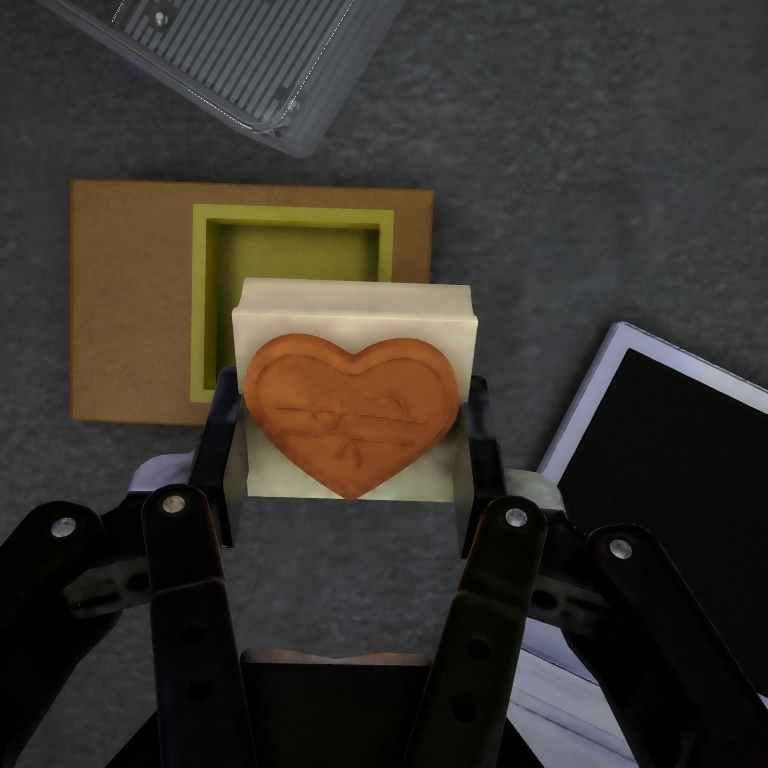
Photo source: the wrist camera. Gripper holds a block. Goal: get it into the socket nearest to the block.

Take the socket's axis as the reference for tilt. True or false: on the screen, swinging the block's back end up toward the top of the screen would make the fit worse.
False

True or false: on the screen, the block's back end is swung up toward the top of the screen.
False

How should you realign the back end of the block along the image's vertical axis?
Tilt it up

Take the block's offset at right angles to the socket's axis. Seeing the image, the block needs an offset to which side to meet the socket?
The left

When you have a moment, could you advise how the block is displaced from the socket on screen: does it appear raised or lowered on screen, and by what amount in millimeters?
Lowered, 17.3 mm

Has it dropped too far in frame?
Yes

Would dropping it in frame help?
No

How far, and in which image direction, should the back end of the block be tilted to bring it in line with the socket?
2.2° to the left

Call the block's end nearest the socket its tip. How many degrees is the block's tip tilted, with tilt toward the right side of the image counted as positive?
-2.2°

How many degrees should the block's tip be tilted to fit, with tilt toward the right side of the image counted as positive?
2.2°
